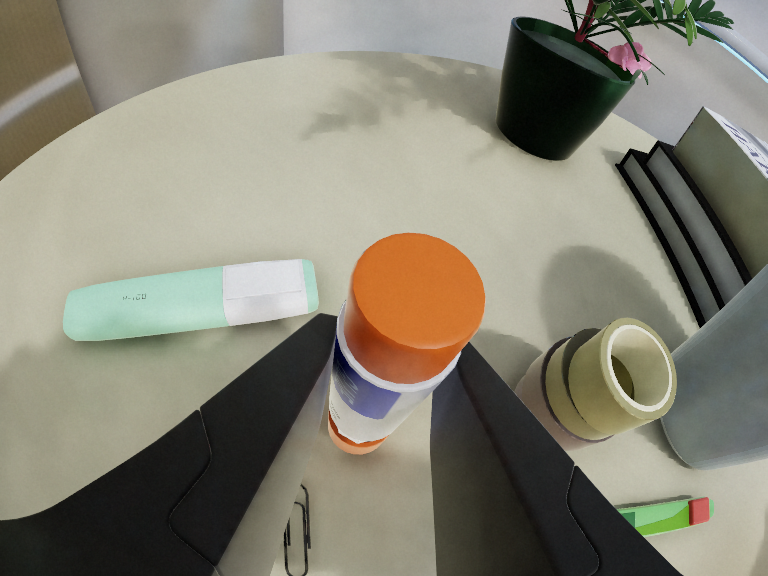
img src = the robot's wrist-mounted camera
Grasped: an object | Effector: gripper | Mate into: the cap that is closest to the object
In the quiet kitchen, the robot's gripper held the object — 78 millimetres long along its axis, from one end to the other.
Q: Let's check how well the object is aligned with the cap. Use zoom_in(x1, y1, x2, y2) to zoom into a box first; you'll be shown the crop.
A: zoom_in(270, 320, 420, 470)
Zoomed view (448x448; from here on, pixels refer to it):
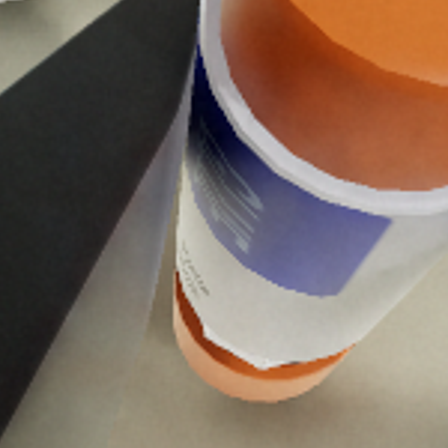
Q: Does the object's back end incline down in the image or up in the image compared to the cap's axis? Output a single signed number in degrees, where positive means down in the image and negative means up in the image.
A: 0
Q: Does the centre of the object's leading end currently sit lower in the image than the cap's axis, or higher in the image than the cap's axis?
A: Lower
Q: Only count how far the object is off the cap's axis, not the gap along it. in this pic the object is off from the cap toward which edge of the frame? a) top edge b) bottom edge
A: b
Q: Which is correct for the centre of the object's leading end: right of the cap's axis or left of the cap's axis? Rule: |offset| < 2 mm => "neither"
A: neither
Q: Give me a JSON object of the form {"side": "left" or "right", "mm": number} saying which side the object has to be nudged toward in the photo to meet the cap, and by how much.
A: {"side": "right", "mm": 1}
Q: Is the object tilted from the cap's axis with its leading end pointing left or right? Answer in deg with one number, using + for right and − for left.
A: -1
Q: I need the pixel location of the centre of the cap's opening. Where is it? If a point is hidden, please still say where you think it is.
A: x=275, y=283
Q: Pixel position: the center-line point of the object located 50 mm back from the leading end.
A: x=348, y=125
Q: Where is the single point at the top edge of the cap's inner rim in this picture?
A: x=276, y=201
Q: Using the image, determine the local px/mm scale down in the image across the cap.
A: 9.0
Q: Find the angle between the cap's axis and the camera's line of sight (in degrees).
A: 14°
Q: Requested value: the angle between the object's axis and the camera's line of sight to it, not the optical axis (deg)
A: 14°
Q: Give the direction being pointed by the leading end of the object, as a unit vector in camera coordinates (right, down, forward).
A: [-0.15, 0.52, 0.84]
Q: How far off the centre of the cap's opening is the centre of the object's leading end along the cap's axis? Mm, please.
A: Can't tell exactly from nearly end-on: about 0 to 8 mm. A look from the side would settle it.
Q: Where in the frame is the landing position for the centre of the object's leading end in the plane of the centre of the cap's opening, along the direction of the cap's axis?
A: x=269, y=295
